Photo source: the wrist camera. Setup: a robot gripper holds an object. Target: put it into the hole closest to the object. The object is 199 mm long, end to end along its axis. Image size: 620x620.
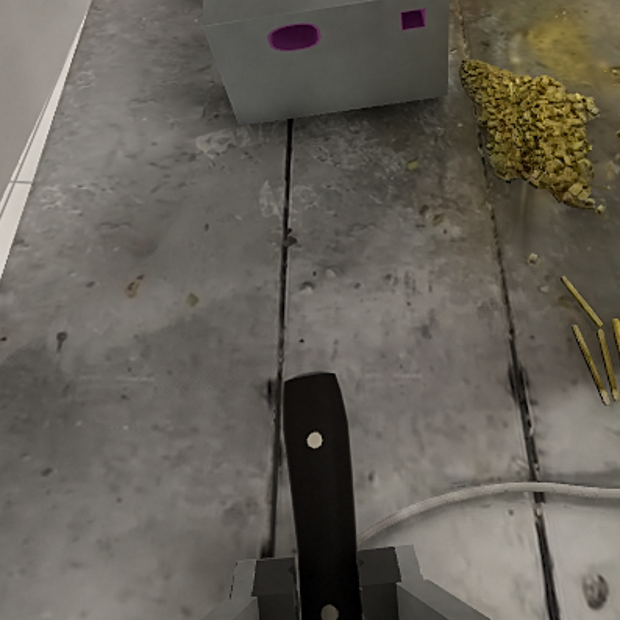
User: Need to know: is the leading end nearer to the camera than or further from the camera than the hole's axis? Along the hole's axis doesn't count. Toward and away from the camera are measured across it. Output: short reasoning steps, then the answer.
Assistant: Leading end at (311, 372), hole at (294, 37)
Gap along the axis ≈ 137.7 mm
Pushed straight in, it lands at (290, 44)
Its miss has a component of 6.6 px further from the camera
Scale that way ≈ 1.84 px/mm
Offset = 6.6 / 1.84 = 3.6 mm
Final answer: further
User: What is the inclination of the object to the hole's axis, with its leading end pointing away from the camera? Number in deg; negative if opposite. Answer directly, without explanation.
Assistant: -7
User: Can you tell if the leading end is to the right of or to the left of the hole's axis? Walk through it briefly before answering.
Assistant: Leading end at (311, 372), hole at (294, 37)
Gap along the axis ≈ 137.7 mm
Pushed straight in, it lands at (290, 44)
Its miss has a component of 4.8 px to the left
Scale that way ≈ 2.46 px/mm
Offset = 4.8 / 2.46 = 2.0 mm
Final answer: left
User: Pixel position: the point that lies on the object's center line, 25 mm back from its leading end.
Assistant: (318, 464)
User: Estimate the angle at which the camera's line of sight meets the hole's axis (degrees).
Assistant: 43
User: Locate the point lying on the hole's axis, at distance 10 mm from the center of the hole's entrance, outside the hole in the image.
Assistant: (295, 55)
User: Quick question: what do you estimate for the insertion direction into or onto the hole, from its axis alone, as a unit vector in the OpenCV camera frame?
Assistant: [-0.08, -0.81, 0.58]
